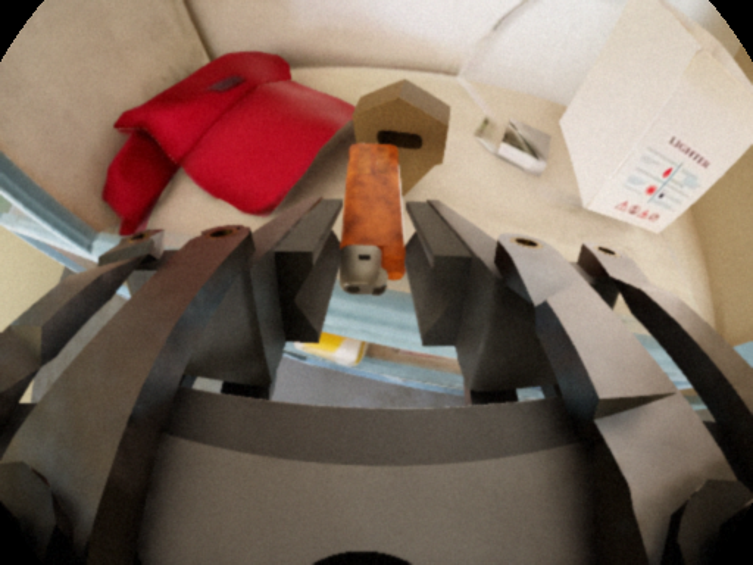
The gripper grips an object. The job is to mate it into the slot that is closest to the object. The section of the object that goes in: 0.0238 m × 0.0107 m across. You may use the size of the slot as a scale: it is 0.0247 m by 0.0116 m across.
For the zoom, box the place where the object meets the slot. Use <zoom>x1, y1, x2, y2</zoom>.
<zoom>230, 80, 480, 330</zoom>
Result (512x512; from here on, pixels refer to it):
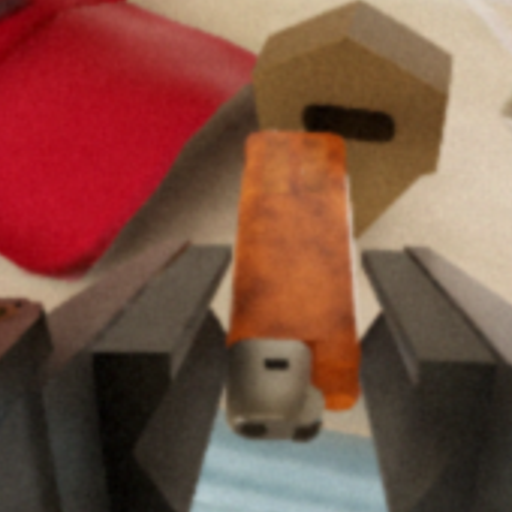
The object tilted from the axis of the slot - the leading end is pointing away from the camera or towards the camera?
away
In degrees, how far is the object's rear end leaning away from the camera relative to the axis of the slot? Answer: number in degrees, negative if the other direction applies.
-10
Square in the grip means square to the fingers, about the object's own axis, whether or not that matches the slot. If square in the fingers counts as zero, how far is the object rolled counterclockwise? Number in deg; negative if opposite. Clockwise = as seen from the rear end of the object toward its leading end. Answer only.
-1
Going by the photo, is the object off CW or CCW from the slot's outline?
It's off 5° CW.
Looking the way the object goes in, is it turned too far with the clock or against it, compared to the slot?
With it
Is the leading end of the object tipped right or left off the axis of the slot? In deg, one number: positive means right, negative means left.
-11
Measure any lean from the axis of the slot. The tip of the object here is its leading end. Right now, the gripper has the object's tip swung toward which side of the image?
Left
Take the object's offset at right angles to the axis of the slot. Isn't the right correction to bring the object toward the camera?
No
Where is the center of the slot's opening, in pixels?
(348, 123)
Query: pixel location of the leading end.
(295, 147)
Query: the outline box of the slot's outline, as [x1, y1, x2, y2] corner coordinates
[301, 104, 395, 142]
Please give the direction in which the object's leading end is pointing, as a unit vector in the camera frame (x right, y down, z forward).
[0.00, -0.88, 0.48]
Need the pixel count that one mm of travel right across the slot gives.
3.8
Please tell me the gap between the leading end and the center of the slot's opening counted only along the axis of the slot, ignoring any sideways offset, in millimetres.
16
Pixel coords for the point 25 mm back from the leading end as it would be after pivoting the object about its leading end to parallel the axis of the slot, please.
(270, 224)
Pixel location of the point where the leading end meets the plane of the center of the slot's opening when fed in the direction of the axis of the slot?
(308, 106)
